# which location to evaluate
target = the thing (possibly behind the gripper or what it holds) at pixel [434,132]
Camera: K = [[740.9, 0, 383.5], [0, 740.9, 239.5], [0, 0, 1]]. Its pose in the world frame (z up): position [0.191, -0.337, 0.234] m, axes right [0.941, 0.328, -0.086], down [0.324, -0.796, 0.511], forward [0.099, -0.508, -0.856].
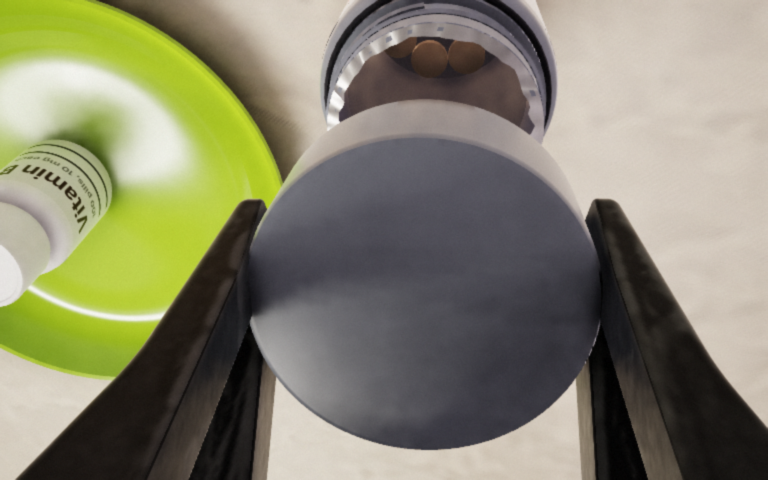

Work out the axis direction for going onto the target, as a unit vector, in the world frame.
[0.00, 0.00, -1.00]
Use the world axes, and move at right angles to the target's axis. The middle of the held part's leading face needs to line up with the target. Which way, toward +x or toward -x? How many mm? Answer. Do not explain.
-x, 2 mm
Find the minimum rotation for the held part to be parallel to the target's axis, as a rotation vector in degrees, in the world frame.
[6, 3, 0]
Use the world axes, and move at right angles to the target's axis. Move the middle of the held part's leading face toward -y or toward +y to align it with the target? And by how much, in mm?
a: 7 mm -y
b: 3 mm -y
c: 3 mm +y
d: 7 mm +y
d
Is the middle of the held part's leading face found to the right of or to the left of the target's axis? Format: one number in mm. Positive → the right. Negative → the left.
0
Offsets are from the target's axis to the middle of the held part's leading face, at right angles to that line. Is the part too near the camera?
No
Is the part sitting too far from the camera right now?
Yes
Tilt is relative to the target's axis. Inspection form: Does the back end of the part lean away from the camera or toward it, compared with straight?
The back end leans 7° toward the camera.
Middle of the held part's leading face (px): (425, 253)
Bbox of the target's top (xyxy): [326, 23, 545, 227]
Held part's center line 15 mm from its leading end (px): (420, 298)
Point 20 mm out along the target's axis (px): (430, 179)
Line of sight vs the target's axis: 23 deg
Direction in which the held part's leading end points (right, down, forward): [0.09, -0.41, 0.91]
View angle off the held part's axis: 25 deg
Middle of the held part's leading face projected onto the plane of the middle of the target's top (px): (431, 170)
